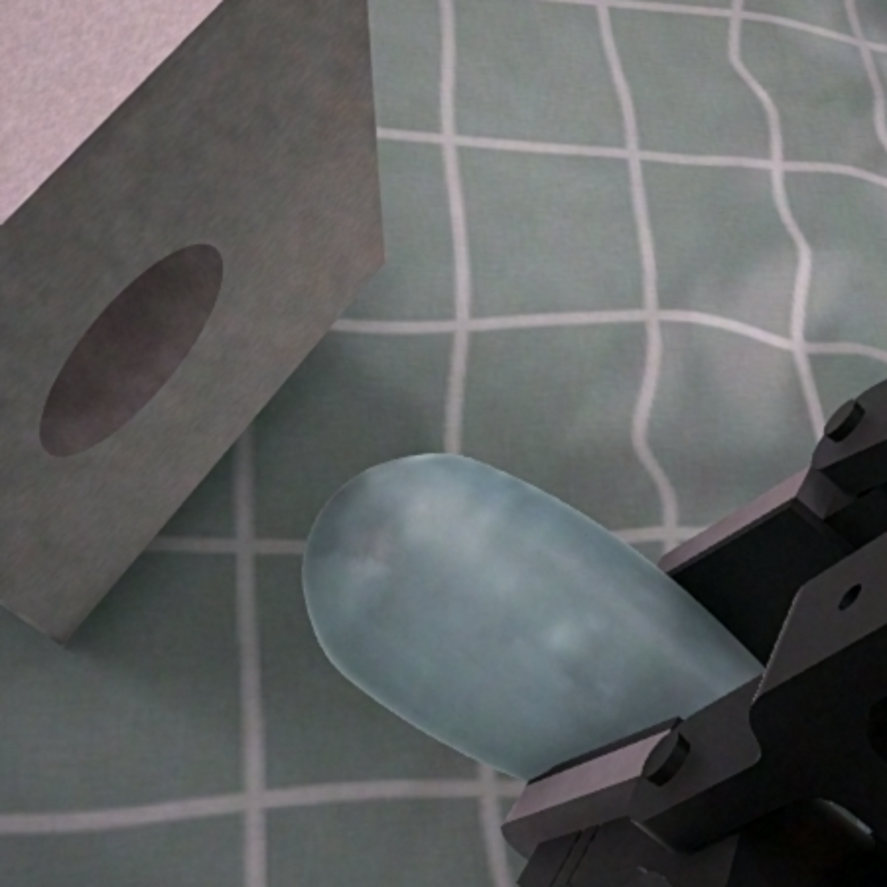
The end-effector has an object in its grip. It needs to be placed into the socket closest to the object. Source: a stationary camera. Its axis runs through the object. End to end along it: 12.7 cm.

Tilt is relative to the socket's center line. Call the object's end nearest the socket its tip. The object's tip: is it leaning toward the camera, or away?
away
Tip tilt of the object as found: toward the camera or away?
As found, the tip is tilted 3° away from the camera.
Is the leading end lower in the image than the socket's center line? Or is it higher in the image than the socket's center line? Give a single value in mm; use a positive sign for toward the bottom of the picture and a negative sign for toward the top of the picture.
3.1
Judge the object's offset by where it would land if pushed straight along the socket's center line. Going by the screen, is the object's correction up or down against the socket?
The correction is up on the screen.
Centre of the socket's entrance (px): (136, 350)
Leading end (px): (323, 513)
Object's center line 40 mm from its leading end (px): (606, 679)
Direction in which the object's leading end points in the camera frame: [-0.87, -0.48, 0.13]
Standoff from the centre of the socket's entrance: 31.1 mm
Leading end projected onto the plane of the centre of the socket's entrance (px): (122, 371)
